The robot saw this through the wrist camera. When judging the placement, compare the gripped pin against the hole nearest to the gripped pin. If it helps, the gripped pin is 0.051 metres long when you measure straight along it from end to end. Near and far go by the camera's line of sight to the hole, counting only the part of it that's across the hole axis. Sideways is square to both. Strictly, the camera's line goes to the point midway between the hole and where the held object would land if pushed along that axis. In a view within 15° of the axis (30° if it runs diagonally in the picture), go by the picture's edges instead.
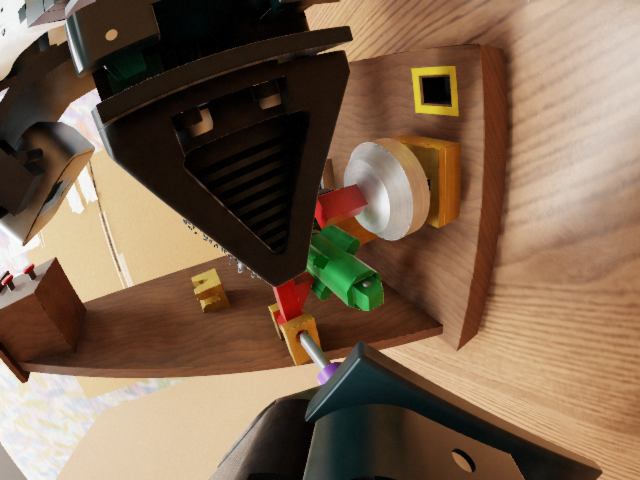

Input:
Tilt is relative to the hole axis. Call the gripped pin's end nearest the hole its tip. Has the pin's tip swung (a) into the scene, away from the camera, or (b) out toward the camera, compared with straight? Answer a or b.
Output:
b
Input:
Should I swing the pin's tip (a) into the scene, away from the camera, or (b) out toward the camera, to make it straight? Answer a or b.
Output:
a
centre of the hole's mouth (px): (302, 335)
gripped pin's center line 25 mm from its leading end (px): (330, 371)
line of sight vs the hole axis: 47°
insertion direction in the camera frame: [-0.48, -0.35, 0.81]
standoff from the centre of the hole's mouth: 2 mm
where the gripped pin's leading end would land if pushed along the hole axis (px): (300, 332)
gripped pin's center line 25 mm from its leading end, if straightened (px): (328, 368)
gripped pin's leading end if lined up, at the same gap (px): (304, 337)
